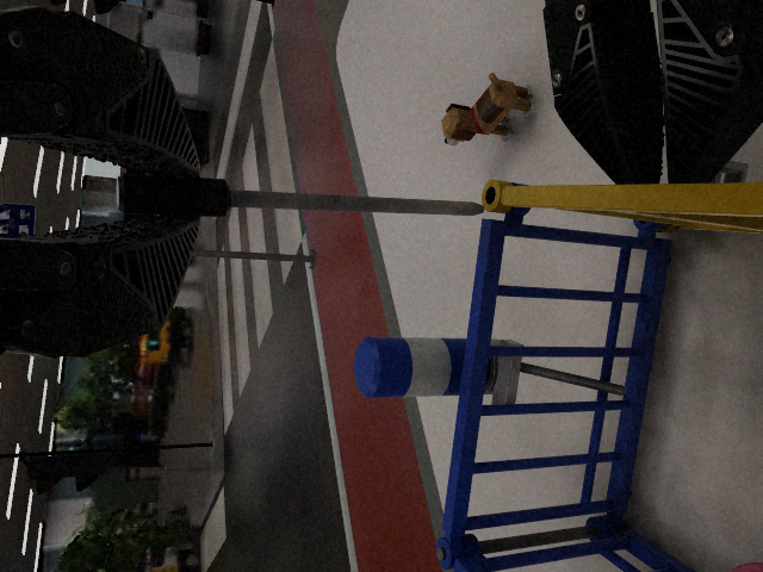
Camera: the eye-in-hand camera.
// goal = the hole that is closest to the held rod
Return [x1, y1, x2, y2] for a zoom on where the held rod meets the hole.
[390, 140, 510, 260]
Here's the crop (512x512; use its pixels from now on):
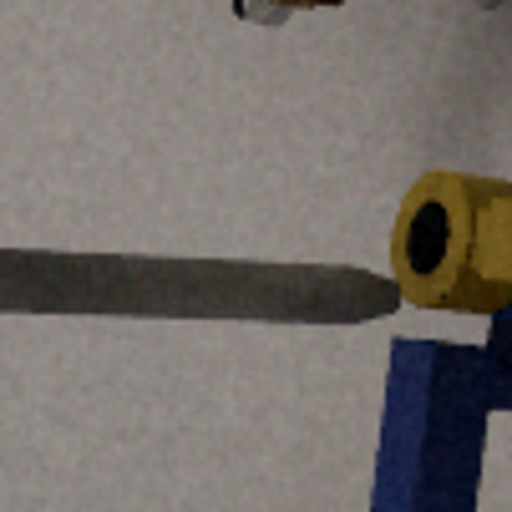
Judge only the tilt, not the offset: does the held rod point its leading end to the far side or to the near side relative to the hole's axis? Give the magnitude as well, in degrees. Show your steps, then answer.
If it were straight, the held rod would be seen about 58° from end-on
It's seen about 52° from end-on
Its tail end leans 58 - 52 = 6° to the near side, so its leading end points to the far side
Final answer: 6° to the far side
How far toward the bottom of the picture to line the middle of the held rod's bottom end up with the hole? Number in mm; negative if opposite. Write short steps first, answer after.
Leading end at (391, 297), hole at (427, 238)
Gap along the axis ≈ 1.9 mm
Pushed straight in, it lands at (408, 299)
Its miss has a component of 62.9 px toward the bottom of the picture
Scale that way ≈ 9.95 px/mm
Offset = 62.9 / 9.95 = 6.3 mm
Final answer: -6.3
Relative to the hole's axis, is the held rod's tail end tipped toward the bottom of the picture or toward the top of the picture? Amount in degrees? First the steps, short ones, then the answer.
Leading end at (391, 297)
30 mm back along its center line: (142, 286)
If it were straight, that would be at (130, 265)
The difference has a component of 18.6 px toward the bottom of the picture
At about 10.42 px/mm, that's 18.6 / 10.42 = 1.8 mm
Its tail end leans asin(1.8 / 30) = 3° that way, so its leading end points toward the top of the picture
Final answer: 3° down
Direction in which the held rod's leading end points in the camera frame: [0.88, -0.03, 0.47]
